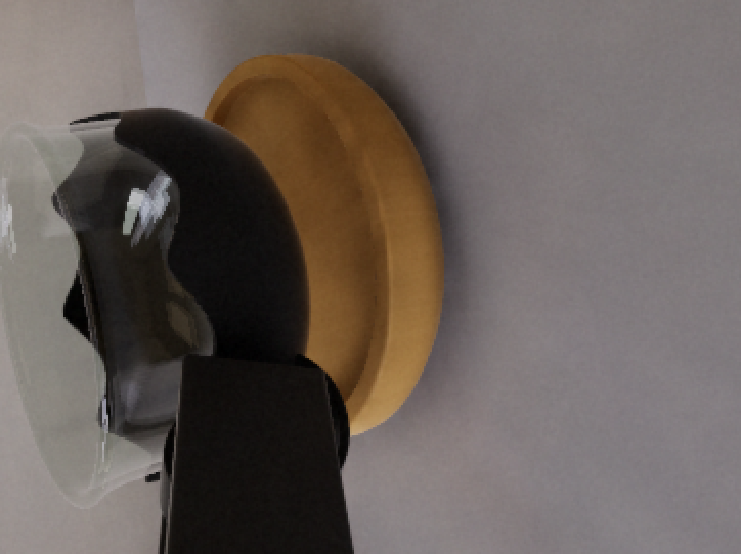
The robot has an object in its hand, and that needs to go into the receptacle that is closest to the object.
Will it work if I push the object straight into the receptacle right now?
Not yet. Swing the object's rear end 4.2° up in the image, pivoting on its leading end. Move the object 3.3 mm up in the image and 9.3 mm away from the camera. Then push it straight in.
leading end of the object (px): (243,261)
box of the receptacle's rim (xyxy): [195, 75, 374, 423]
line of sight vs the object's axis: 62.8°
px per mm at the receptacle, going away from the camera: 2.0
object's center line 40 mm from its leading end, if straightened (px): (72,286)
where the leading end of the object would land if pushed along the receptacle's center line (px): (289,255)
